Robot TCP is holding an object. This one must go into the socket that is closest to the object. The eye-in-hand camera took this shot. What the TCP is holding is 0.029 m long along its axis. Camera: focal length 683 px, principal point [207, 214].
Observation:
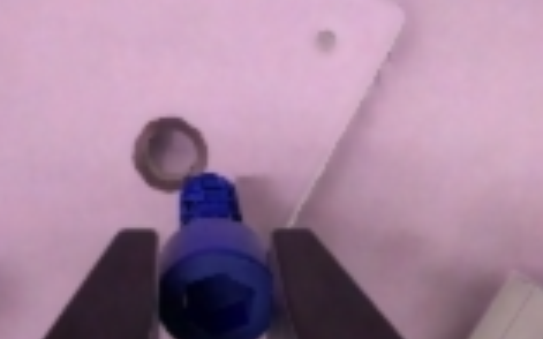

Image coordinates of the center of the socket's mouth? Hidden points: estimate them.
[170, 155]
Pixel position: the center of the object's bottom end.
[208, 198]
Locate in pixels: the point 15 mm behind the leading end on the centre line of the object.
[210, 246]
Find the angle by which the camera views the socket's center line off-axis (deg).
7°
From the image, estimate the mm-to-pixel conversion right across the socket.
5.9
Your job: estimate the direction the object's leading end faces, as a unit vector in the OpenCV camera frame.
[-0.02, -0.41, 0.91]
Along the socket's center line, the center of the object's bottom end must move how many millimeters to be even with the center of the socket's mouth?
Can't tell exactly from nearly end-on: probably 12 to 24 mm. A look from the side would settle it.
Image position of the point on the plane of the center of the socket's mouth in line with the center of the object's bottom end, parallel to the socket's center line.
[207, 178]
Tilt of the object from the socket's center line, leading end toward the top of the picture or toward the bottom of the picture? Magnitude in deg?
up, 13°
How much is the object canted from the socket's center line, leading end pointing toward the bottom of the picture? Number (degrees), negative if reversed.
-13
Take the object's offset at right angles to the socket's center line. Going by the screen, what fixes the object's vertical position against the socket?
Bring it higher
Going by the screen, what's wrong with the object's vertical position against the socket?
It's low
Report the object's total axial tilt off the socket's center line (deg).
13°
